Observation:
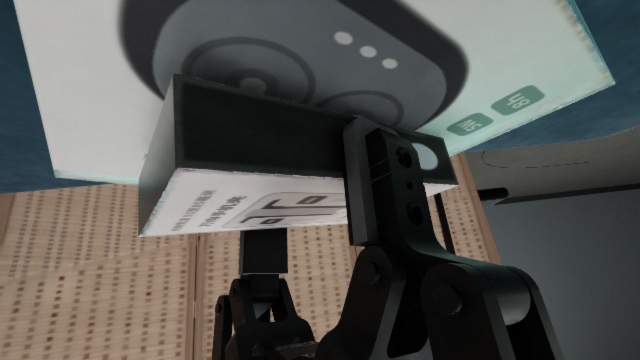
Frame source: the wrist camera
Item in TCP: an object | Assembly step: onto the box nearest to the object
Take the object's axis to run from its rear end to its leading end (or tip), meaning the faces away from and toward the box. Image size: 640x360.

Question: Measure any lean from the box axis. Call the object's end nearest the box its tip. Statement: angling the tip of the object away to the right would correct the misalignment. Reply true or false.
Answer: true
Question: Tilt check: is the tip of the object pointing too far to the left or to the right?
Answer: left
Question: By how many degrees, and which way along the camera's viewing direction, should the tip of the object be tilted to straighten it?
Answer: 2.5° away from the camera
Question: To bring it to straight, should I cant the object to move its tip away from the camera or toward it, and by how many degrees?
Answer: Tip away from the camera, 2.5°
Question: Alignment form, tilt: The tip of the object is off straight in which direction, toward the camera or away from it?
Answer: The tip is off straight by 2.5° toward the camera.
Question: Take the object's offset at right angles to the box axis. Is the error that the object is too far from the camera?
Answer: Yes
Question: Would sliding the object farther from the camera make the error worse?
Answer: Yes
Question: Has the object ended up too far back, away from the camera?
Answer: Yes
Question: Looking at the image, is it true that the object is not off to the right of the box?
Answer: Yes
